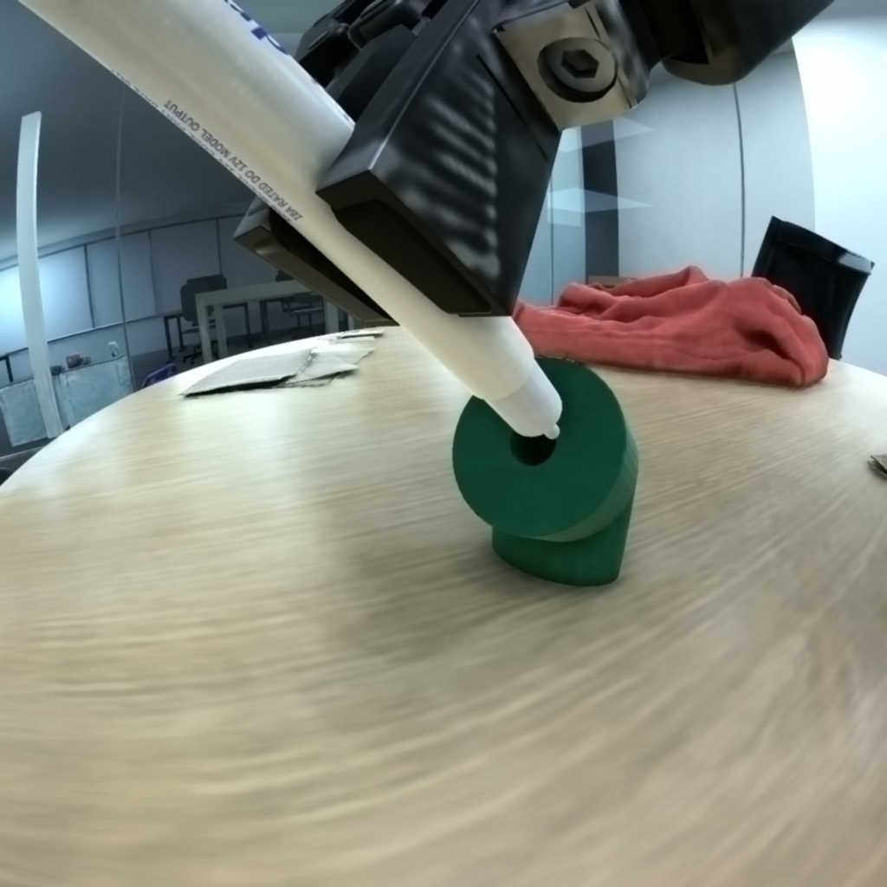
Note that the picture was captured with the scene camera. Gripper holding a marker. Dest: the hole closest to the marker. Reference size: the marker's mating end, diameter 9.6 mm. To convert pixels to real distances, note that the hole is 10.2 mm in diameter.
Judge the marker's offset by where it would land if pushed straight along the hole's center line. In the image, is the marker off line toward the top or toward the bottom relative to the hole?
Toward the bottom

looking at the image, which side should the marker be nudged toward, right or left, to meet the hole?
left

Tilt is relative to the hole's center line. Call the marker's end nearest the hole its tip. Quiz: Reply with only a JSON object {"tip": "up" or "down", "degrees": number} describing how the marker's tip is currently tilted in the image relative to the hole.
{"tip": "down", "degrees": 8}
